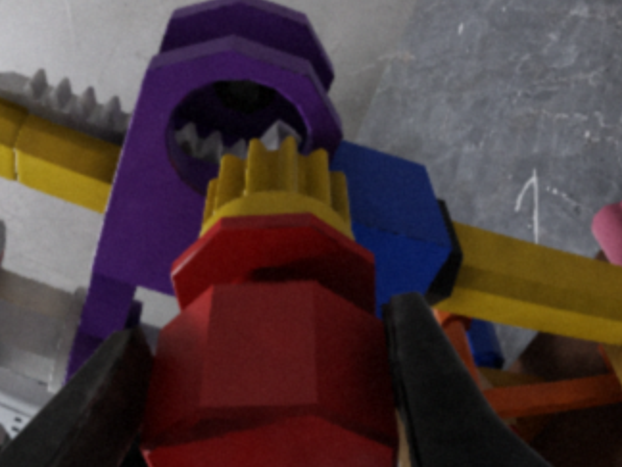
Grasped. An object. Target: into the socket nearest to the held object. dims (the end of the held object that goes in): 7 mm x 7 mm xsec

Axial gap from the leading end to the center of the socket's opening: 13.6 mm
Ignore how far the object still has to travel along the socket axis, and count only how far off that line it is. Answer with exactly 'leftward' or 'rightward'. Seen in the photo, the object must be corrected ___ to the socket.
leftward
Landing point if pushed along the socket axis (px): (280, 102)
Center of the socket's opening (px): (245, 84)
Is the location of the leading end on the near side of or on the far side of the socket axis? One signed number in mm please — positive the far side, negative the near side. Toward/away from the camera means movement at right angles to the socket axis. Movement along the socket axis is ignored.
4.3
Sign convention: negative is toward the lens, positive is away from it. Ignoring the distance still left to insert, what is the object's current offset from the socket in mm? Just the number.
4.3
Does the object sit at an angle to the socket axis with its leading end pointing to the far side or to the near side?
Near side
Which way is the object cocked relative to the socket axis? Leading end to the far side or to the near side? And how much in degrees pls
3° to the near side
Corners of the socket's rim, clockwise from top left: (236, 65), (266, 76), (255, 102), (225, 92)
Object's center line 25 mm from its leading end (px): (278, 200)
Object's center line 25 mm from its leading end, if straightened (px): (280, 195)
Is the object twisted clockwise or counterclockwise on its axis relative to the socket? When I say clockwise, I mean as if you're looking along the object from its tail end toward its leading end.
Clockwise
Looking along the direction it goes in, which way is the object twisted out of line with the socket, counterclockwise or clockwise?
It's twisted 19° clockwise out of line.
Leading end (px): (280, 130)
